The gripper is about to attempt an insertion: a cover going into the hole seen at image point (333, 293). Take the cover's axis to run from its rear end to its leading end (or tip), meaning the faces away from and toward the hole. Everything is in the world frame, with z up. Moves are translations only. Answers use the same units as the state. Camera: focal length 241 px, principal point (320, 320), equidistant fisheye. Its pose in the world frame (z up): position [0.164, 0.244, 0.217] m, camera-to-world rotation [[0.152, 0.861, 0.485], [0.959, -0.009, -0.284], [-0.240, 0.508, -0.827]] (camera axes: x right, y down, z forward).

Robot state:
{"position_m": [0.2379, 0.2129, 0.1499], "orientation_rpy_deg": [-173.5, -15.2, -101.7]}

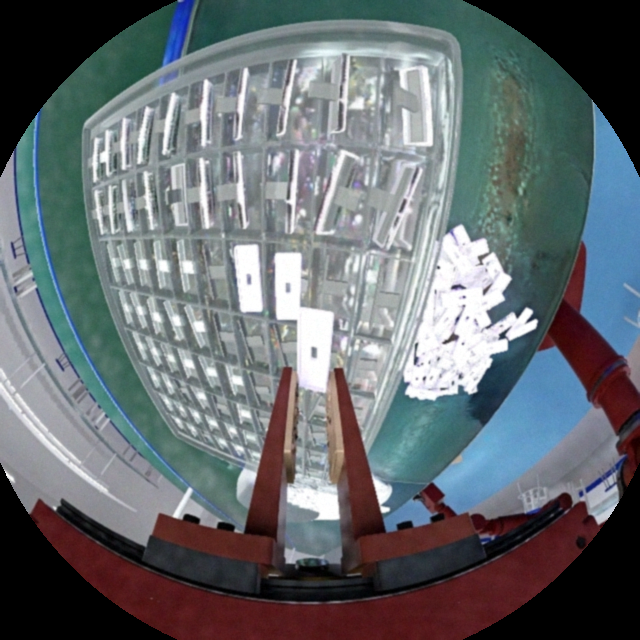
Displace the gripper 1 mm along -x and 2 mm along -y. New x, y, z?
[0.2369, 0.2109, 0.1499]
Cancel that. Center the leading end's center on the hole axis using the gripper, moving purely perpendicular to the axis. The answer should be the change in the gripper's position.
[-0.0094, 0.0020, 0.0000]
